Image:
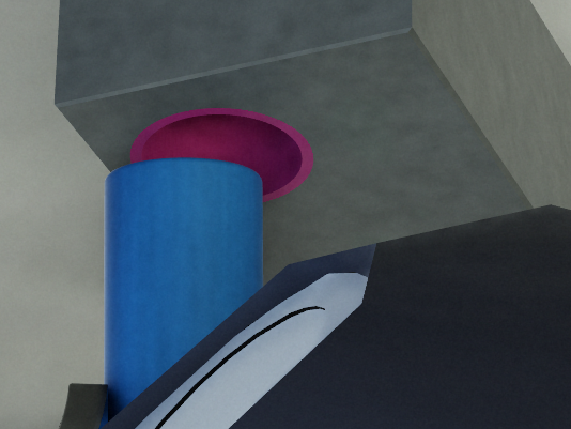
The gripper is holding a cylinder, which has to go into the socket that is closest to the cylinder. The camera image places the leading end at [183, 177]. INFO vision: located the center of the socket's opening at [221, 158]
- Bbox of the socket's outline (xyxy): [141, 114, 301, 200]
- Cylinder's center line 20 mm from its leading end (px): [183, 282]
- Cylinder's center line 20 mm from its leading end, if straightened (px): [180, 270]
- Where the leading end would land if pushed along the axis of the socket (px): [184, 151]
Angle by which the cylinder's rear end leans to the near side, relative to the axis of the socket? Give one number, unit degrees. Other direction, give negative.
-16
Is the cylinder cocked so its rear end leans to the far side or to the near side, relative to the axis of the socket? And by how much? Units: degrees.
16° to the far side
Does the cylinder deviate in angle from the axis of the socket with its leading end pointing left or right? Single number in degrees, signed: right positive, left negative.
-2
